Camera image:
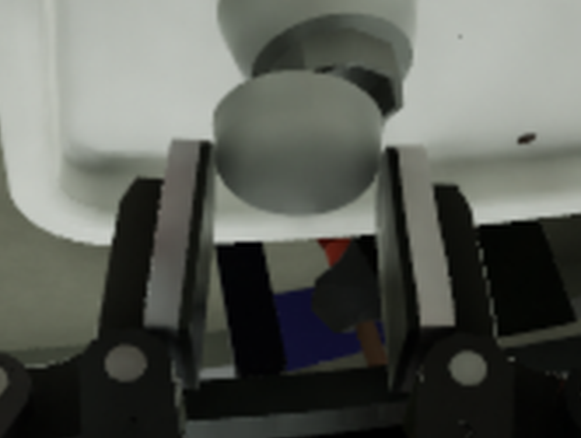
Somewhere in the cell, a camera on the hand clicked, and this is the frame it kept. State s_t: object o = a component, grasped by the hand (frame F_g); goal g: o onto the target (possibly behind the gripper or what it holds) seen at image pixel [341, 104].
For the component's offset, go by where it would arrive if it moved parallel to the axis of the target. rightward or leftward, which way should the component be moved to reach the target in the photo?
rightward
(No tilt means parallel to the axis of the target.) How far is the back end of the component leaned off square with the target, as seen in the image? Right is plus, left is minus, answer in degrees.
-8°
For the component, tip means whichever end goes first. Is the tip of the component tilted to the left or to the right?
The tip is tilted to the right.
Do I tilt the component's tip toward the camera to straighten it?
Yes.
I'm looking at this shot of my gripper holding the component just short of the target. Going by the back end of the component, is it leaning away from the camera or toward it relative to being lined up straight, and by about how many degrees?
Toward the camera, 6°
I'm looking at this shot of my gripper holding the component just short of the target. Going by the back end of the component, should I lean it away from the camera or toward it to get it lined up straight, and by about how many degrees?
Away from the camera, 6°
